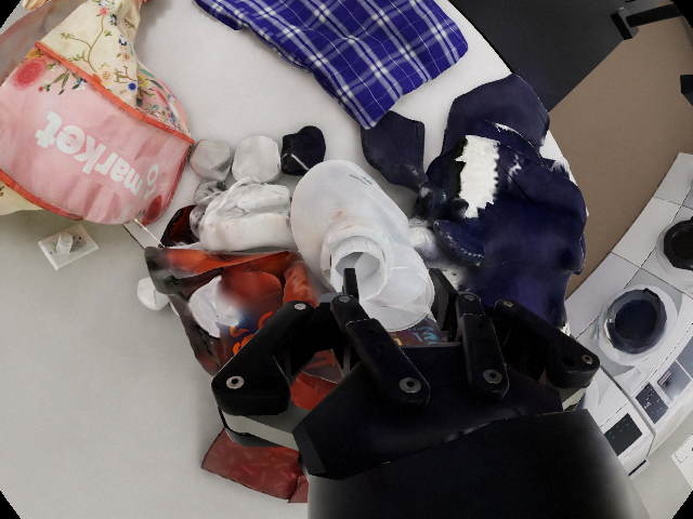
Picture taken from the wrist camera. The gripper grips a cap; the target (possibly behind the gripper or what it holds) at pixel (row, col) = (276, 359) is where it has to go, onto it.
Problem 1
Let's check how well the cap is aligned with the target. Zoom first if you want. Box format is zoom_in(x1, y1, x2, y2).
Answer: zoom_in(280, 140, 490, 350)
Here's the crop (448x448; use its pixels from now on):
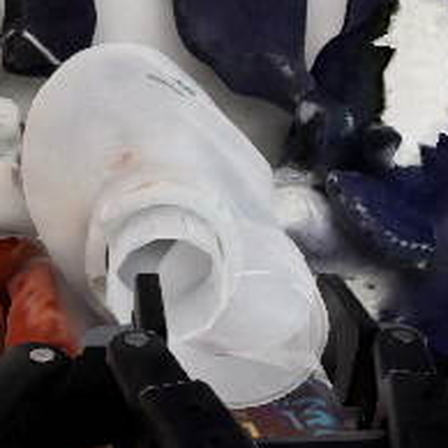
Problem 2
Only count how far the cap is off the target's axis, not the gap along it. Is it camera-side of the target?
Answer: Yes.
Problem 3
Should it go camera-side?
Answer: No.
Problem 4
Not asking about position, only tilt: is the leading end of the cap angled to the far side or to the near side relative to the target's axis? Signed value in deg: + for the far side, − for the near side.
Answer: -6
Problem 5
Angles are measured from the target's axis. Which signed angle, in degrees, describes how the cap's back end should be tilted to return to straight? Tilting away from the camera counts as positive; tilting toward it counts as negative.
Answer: -6°
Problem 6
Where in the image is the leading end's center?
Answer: (231, 292)
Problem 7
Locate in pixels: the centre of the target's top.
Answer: (168, 290)
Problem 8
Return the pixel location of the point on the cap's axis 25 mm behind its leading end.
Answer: (246, 342)
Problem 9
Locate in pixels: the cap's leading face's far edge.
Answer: (243, 355)
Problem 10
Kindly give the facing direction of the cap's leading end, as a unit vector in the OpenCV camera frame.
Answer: [-0.02, -0.45, 0.89]
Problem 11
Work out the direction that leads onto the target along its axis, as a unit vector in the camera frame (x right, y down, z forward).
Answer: [0.00, -0.35, 0.93]
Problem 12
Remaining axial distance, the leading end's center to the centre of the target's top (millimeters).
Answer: 22.0 mm
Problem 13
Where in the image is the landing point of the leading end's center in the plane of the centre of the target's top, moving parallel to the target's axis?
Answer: (222, 264)
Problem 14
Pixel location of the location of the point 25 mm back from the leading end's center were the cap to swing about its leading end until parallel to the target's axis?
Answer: (245, 333)
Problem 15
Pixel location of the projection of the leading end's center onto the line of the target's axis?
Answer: (171, 321)
